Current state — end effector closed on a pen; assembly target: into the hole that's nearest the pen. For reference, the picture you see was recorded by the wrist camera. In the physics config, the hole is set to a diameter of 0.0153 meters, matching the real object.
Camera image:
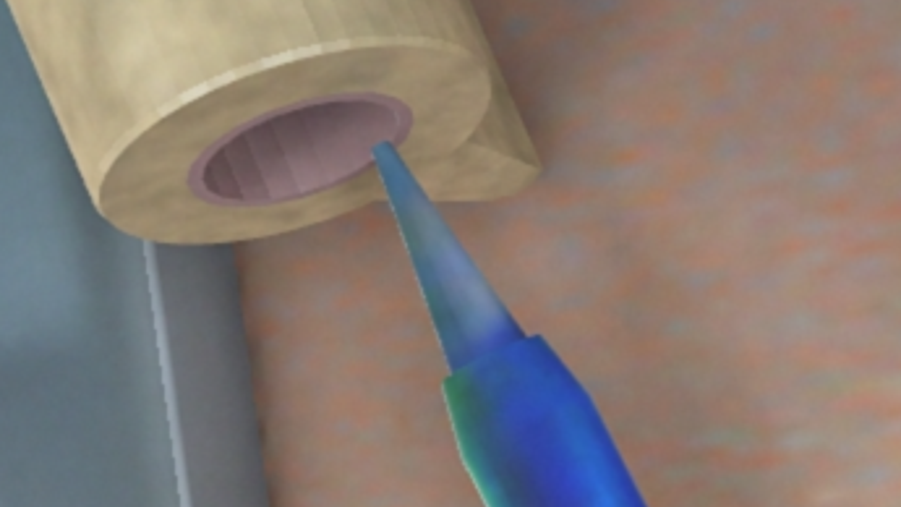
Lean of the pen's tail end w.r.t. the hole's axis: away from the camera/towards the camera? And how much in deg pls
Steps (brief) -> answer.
If it were straight, the pen would be seen about 68° from end-on
It's seen about 76° from end-on
Its tail end leans 76 - 68 = 8° away from the camera, so its leading end points towards the camera
=> 8 degrees away
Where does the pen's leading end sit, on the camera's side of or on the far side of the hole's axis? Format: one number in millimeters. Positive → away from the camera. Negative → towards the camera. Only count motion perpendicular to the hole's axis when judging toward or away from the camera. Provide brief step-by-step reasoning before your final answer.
Leading end at [380, 145], hole at [303, 152]
Gap along the axis ≈ 0.9 mm
Pushed straight in, it lands at [375, 135]
Its miss has a component of 8.4 px away from the camera
Scale that way ≈ 5.18 px/mm
Offset = 8.4 / 5.18 = 1.6 mm
=> 1.6
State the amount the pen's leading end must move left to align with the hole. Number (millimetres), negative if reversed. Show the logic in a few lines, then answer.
Leading end at [380, 145], hole at [303, 152]
Gap along the axis ≈ 0.9 mm
Pushed straight in, it lands at [375, 135]
Its miss has a component of 73.4 px right
Scale that way ≈ 13.1 px/mm
Offset = 73.4 / 13.1 = 5.6 mm
=> 5.6
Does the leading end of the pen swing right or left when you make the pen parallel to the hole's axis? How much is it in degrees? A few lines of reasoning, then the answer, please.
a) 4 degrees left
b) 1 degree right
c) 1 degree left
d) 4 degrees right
Leading end at [380, 145]
20 mm back along its center line: [500, 376]
If it were straight, that would be at [480, 378]
The difference has a component of 19.4 px right
At about 12.78 px/mm, that's 19.4 / 12.78 = 1.5 mm
Its tail end leans asin(1.5 / 20) = 4° that way, so its leading end points left
=> d
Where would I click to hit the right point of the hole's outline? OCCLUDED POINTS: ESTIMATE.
[399, 118]
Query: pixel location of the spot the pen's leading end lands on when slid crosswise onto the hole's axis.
[307, 162]
